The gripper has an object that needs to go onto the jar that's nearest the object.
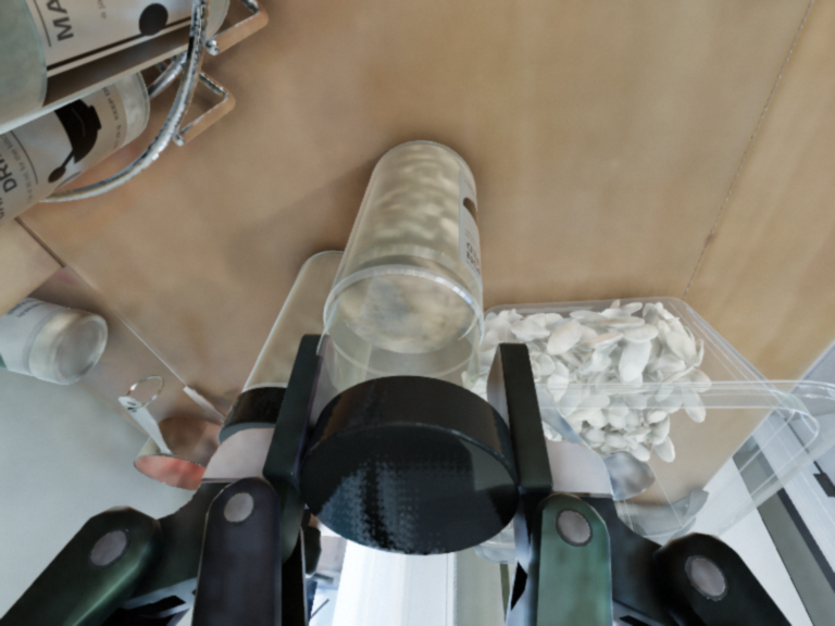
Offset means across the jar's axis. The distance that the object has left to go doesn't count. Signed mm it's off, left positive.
-5.6 mm

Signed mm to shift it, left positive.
5.6 mm

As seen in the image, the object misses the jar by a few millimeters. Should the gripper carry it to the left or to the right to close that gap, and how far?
To the left, 5.6 mm

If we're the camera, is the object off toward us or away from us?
away from us

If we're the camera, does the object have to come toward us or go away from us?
toward us

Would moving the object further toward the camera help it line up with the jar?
Yes

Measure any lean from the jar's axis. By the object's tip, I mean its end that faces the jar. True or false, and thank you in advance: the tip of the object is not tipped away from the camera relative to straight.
False

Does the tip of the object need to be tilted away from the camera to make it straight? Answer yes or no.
no

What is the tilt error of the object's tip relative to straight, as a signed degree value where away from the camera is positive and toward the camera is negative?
+13°
